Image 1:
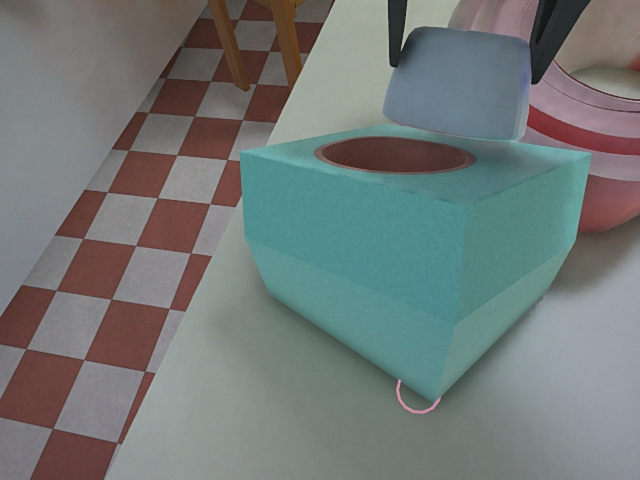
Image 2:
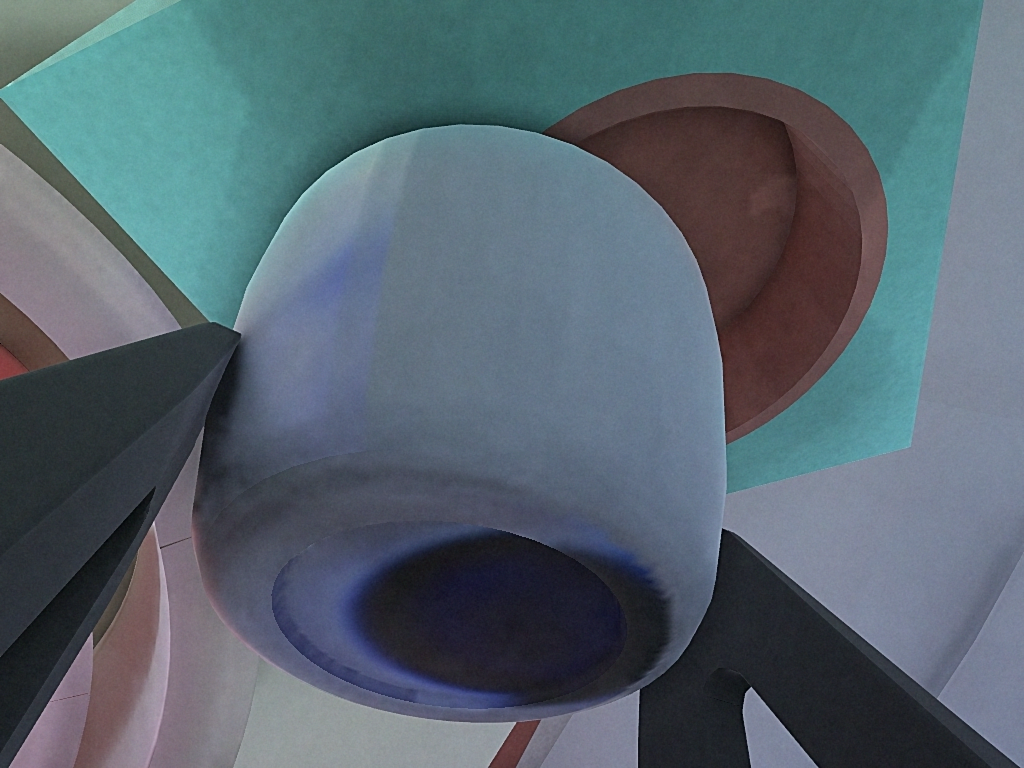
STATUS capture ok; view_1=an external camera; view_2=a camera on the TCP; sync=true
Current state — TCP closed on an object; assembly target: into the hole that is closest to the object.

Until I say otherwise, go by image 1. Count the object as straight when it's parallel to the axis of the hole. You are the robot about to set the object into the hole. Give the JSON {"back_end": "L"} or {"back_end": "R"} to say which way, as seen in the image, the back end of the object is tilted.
{"back_end": "R"}
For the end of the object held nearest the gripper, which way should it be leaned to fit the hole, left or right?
left
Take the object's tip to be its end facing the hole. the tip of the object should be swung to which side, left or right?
right
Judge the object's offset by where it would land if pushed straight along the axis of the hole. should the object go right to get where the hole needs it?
no
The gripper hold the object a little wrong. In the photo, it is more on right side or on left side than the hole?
Right side
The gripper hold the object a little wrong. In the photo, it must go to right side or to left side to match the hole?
Left side
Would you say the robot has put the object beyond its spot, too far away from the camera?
Yes
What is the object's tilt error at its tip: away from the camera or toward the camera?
The tip is off by 2° toward the camera.
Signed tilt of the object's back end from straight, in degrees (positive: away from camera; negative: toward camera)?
+2°
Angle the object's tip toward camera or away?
away
